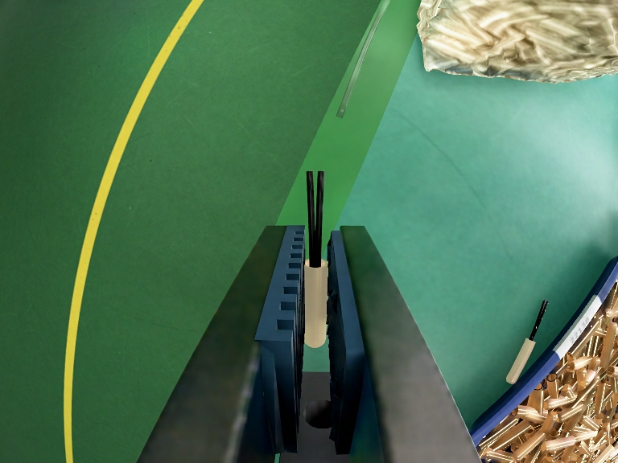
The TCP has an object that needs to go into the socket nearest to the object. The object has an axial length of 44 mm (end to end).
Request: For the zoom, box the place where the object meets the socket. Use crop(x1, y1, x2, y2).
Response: crop(140, 163, 440, 463)
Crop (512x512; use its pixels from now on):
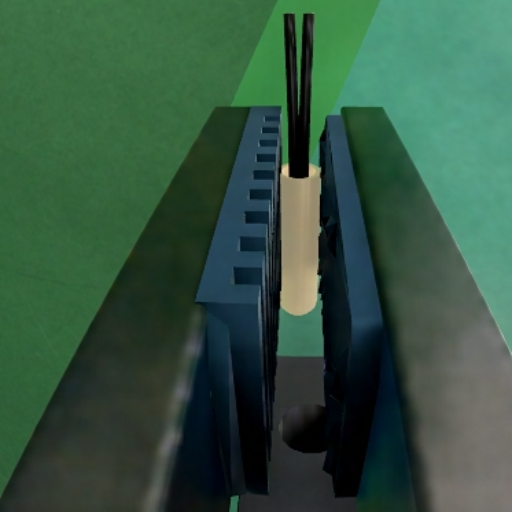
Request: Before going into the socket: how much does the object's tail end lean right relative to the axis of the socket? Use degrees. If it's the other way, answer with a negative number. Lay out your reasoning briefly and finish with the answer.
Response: Leading end at x=298, y=307
30 mm back along its center line: x=298, y=120
If it were straight, that would be at x=300, y=120
The difference has a component of 1.7 px left
At about 7.84 px/mm, that's 1.7 / 7.84 = 0.2 mm
Its tail end leans asin(0.2 / 30) = 0° that way
So: 0
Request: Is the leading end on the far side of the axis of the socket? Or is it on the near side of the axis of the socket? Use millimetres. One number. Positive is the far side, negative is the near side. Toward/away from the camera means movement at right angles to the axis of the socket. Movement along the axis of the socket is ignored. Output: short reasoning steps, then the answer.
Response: Leading end at x=298, y=307, socket at x=311, y=427
Gap along the axis ≈ 25.8 mm
Pushed straight in, it lands at x=296, y=414
Its miss has a component of 12.8 px to the far side
Scale that way ≈ 4.14 px/mm
Offset = 12.8 / 4.14 = 3.1 mm
So: 3.1
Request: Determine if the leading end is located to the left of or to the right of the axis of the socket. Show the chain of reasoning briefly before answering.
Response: Leading end at x=298, y=307, socket at x=311, y=427
Gap along the axis ≈ 25.8 mm
Pushed straight in, it lands at x=296, y=414
Its miss has a component of 15.7 px left
Scale that way ≈ 5.63 px/mm
Offset = 15.7 / 5.63 = 2.8 mm
So: Left
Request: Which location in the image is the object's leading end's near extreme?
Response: x=297, y=319
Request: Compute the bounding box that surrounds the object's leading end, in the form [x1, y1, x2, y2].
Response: [279, 296, 316, 319]
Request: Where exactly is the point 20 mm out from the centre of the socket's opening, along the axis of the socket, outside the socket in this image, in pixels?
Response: x=315, y=349
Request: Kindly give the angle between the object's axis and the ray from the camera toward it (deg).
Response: 51°
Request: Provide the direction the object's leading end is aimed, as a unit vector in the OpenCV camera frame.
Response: [0.00, 0.95, 0.31]
